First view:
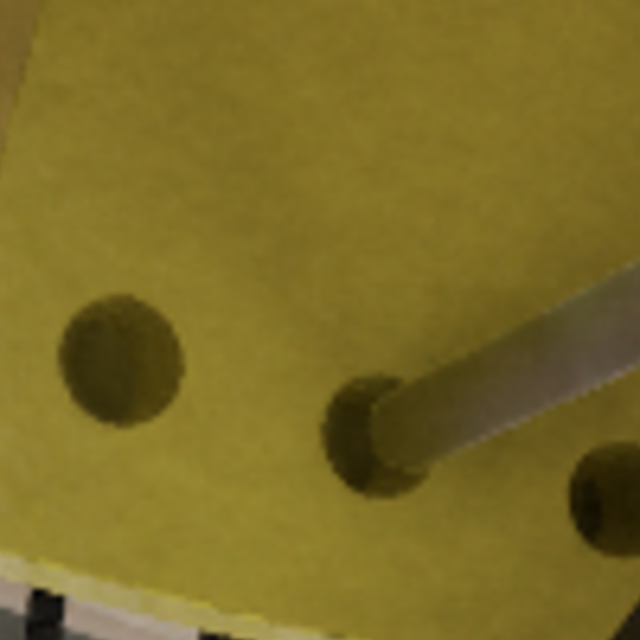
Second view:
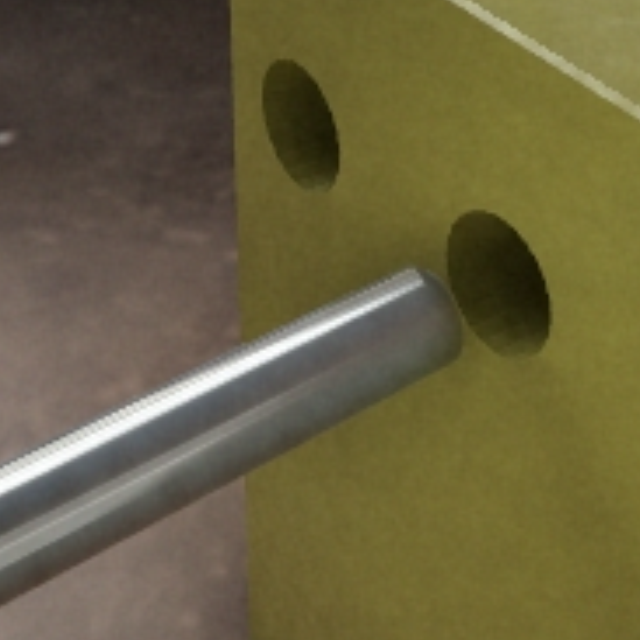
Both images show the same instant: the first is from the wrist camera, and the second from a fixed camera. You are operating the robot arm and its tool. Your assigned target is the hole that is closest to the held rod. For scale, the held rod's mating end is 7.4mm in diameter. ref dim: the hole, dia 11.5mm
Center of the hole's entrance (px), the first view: (380, 436)
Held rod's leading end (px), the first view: (398, 434)
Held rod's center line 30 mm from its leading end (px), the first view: (584, 340)
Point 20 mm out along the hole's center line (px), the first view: (467, 418)
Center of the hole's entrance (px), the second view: (496, 286)
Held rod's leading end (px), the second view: (444, 307)
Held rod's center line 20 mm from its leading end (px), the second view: (166, 449)
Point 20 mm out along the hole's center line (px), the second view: (245, 395)
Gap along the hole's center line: 5 mm
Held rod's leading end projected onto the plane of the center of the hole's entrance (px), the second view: (497, 284)
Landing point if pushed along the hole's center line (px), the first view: (379, 438)
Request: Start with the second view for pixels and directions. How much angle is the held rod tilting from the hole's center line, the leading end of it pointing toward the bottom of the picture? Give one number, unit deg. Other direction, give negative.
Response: -4
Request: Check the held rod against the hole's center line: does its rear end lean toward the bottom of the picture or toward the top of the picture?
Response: Down
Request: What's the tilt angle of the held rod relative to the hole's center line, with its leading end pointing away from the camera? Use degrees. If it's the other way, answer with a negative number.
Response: -13
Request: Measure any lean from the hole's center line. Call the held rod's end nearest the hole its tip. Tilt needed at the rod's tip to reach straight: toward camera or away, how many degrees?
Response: Away, 13°
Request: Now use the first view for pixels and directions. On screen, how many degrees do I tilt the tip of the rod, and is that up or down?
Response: 8°, up
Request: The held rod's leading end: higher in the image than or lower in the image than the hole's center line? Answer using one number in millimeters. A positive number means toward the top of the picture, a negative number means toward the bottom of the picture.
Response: 0
